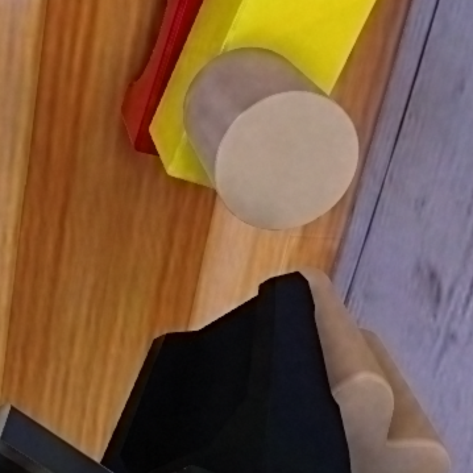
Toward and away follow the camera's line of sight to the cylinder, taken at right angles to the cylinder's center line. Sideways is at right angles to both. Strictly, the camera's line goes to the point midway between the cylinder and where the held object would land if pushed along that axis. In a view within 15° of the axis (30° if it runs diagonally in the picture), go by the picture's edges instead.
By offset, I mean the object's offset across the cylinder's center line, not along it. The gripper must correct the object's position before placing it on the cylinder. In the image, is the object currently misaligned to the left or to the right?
To the left

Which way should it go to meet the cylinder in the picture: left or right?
Right

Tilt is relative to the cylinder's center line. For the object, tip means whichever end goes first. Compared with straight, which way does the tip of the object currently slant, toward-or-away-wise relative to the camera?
Away from the camera

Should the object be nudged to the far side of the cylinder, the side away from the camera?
No

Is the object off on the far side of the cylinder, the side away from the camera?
Yes

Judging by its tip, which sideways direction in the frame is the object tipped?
Right

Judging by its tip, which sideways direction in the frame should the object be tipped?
Left

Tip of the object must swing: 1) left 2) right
1
